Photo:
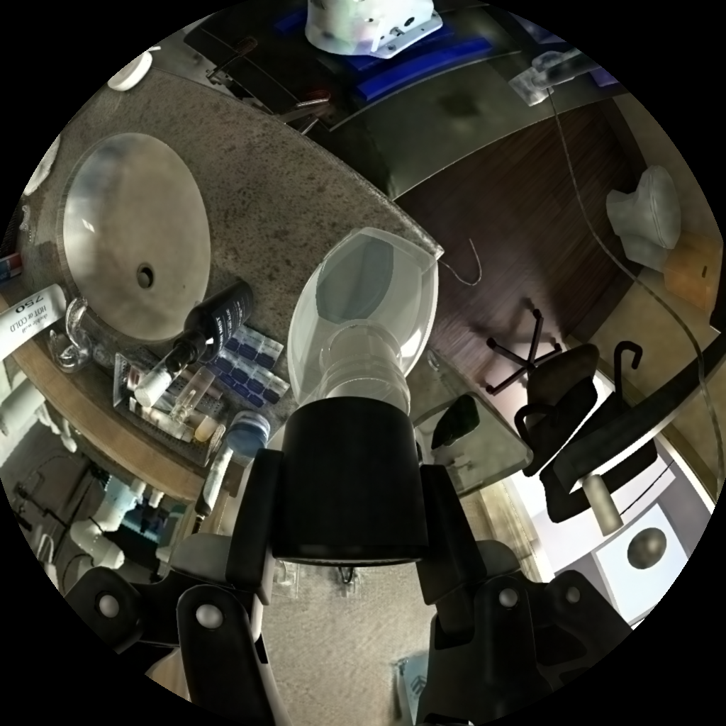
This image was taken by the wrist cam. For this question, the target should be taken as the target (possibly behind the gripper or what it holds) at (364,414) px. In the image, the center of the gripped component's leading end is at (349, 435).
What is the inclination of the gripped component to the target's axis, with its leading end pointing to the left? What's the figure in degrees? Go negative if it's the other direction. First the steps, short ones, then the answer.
Leading end at (349, 435)
30 mm back along its center line: (348, 526)
If it were straight, that would be at (351, 519)
The difference has a component of 4.4 px to the left
At about 3.87 px/mm, that's 4.4 / 3.87 = 1.1 mm
Its back end leans asin(1.1 / 30) = 2° that way, so its leading end points to the right
=> -2
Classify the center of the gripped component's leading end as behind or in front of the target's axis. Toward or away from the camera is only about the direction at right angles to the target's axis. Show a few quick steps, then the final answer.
Leading end at (349, 435), target at (364, 414)
Gap along the axis ≈ 13.5 mm
Pushed straight on, it lands at (348, 408)
Its miss has a component of 6.4 px toward the viewer
Scale that way ≈ 2.04 px/mm
Offset = 6.4 / 2.04 = 3.1 mm
=> in front
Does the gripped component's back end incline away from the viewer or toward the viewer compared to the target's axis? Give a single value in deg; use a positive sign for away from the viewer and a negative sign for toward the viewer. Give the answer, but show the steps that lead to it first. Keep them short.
If it were straight, the gripped component would be seen about 46° from end-on
It's seen about 59° from end-on
Its back end leans 59 - 46 = 13° away from the viewer, so its leading end points toward the viewer
=> +13
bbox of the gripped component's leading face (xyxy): [285, 395, 413, 462]
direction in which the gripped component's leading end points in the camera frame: [-0.02, -0.68, 0.73]
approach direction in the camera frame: [-0.05, -0.51, 0.86]
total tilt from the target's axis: 13°
